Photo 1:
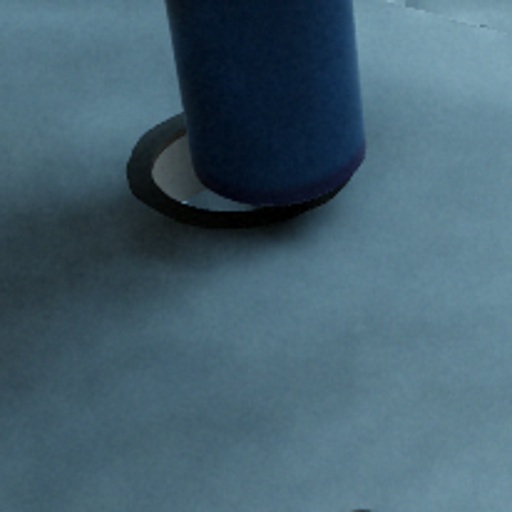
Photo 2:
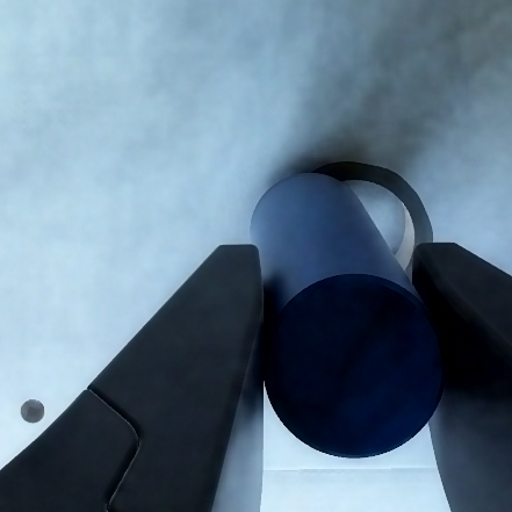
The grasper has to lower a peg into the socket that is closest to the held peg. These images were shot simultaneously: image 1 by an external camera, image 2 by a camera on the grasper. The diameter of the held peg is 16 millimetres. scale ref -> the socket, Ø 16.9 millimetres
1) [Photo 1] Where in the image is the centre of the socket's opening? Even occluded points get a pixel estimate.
[241, 160]

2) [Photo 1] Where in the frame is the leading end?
[279, 155]

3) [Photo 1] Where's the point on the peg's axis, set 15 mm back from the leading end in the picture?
[261, 15]

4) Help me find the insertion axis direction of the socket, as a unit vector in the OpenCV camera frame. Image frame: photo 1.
[0.05, 0.76, 0.65]

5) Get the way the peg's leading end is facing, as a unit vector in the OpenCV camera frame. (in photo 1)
[0.09, 0.72, 0.69]

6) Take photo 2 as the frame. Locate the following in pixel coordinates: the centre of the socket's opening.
[353, 240]

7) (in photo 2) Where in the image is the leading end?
[309, 231]

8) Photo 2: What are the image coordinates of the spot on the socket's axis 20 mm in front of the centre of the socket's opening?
[375, 294]

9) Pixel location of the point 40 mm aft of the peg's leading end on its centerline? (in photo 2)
[343, 332]

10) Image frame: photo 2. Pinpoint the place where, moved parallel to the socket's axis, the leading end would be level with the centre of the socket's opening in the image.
[306, 222]

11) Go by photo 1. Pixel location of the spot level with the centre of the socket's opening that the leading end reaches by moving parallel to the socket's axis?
[282, 192]

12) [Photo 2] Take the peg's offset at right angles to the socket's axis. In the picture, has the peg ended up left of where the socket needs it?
Yes

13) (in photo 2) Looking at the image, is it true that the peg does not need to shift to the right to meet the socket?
No

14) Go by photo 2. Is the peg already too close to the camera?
Yes

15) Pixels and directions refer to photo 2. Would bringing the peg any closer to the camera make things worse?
Yes

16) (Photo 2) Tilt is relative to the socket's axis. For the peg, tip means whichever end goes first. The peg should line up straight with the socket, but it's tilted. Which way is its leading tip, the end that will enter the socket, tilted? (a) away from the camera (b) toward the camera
a

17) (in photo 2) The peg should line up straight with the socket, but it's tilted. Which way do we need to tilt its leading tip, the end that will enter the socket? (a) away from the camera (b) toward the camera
b
